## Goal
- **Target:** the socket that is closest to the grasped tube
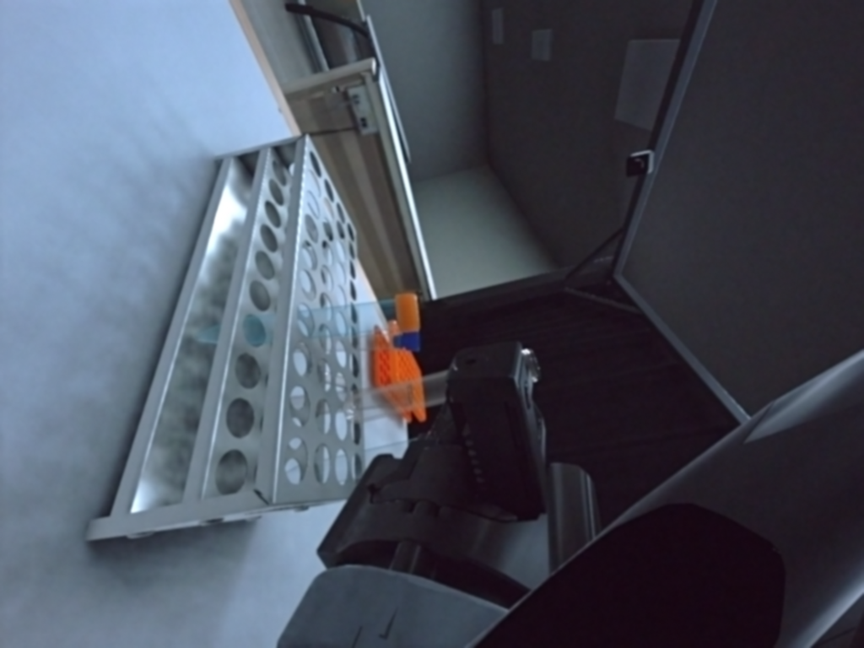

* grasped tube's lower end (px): (344, 411)
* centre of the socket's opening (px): (323, 416)
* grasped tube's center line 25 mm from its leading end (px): (389, 400)
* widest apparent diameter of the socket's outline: 36 px
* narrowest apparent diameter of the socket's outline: 16 px
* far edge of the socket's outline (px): (331, 414)
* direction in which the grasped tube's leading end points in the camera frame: [-0.96, 0.27, 0.13]
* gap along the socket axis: 12.4 mm
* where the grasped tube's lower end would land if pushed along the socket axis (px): (322, 415)
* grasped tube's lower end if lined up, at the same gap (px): (346, 411)
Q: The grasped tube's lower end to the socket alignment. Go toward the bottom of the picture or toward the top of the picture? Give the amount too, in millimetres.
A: 0.3 mm down
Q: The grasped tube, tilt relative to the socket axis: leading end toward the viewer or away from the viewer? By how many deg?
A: 4 degrees away
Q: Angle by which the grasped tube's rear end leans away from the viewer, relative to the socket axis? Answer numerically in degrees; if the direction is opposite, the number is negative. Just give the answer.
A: -4
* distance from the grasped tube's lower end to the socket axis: 1.8 mm
